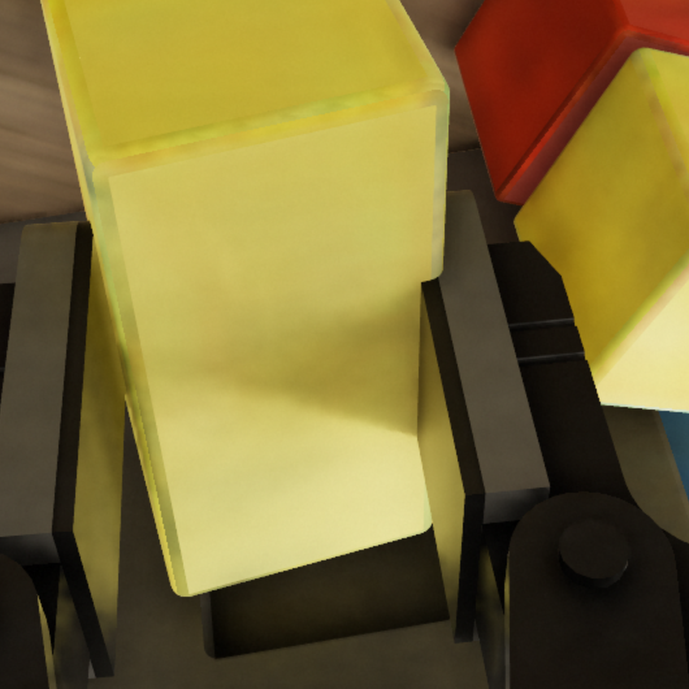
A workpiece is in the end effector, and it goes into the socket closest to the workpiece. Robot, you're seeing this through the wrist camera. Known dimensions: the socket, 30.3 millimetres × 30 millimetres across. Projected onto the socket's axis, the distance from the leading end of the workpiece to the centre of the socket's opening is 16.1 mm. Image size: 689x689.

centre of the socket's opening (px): (316, 525)
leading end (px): (274, 466)
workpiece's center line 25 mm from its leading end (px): (259, 317)
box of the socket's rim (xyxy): [187, 405, 460, 660]
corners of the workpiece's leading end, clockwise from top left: (125, 403), (357, 346), (436, 534), (176, 606)
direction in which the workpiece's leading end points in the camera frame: [0.02, 0.70, 0.71]
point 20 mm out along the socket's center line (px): (300, 442)
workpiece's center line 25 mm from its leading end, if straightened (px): (245, 340)
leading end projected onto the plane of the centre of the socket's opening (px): (289, 531)

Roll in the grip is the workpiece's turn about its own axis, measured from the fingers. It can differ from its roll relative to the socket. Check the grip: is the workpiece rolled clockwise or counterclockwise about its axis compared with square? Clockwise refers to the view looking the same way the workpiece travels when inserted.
counterclockwise

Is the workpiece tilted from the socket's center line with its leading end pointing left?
yes

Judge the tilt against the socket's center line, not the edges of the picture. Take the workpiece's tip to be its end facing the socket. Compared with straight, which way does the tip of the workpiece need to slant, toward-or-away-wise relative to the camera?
Away from the camera

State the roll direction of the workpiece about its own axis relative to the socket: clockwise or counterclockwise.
counterclockwise

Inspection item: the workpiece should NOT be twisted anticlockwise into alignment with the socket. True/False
True

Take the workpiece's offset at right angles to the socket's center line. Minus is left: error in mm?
-3.4 mm

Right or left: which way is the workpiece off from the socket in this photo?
It's off to the left.
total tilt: 7.4°
